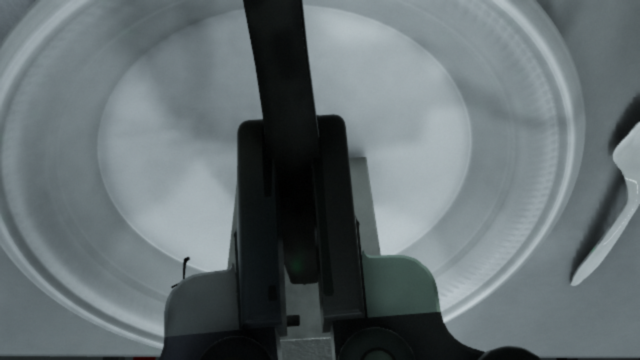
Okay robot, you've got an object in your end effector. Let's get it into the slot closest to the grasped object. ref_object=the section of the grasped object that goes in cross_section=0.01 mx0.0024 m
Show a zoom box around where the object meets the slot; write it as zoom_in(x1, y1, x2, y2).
zoom_in(240, 200, 390, 350)
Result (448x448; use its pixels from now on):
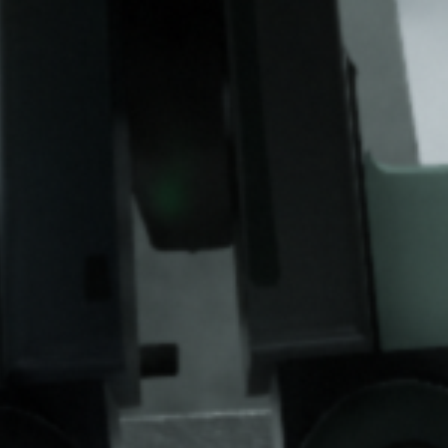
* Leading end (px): (193, 243)
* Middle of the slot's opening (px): (122, 362)
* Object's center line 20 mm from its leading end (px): (182, 162)
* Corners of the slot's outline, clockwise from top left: (67, 349), (178, 342), (178, 376), (65, 383)
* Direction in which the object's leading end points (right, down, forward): [0.02, 0.51, 0.86]

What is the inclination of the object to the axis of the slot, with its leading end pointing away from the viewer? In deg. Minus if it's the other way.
15.3

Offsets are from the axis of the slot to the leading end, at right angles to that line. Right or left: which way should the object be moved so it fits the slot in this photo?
left

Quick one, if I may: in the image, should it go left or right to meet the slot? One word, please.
left
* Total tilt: 15.3 degrees
